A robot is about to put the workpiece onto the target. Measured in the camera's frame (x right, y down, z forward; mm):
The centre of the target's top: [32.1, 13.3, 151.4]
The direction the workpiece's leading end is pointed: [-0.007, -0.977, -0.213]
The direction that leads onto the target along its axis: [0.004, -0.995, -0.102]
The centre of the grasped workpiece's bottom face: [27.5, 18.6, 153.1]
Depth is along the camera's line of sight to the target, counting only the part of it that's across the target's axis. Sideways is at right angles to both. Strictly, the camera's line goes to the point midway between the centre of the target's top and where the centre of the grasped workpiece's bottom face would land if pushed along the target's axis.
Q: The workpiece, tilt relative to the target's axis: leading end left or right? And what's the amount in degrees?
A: 1 degree right

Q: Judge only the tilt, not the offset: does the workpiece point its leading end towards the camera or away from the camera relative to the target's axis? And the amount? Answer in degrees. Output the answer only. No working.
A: 6 degrees towards

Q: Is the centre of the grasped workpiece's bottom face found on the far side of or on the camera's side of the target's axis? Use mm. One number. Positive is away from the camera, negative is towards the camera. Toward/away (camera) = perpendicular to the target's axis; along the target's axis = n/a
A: 0.3

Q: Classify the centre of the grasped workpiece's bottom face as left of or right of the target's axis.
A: left
